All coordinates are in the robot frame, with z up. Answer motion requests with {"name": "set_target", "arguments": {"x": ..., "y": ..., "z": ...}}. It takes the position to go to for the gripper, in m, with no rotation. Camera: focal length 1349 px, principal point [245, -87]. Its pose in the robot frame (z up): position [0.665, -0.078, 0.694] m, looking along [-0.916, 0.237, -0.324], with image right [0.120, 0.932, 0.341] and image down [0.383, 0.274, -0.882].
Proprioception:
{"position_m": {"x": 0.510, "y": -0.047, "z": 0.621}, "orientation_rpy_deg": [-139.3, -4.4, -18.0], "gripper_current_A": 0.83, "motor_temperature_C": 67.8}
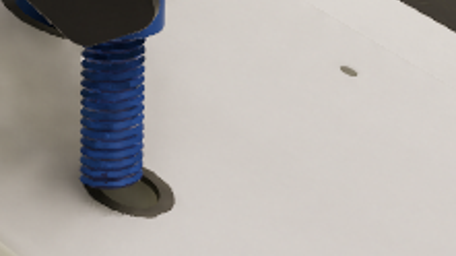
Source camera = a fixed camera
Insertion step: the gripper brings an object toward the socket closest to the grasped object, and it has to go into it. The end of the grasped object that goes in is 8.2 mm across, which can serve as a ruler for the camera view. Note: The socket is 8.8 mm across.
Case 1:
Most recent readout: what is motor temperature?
67.8 C
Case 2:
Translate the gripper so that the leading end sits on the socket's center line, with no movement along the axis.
{"name": "set_target", "arguments": {"x": 0.507, "y": -0.044, "z": 0.621}}
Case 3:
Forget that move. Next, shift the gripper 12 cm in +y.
{"name": "set_target", "arguments": {"x": 0.510, "y": 0.073, "z": 0.621}}
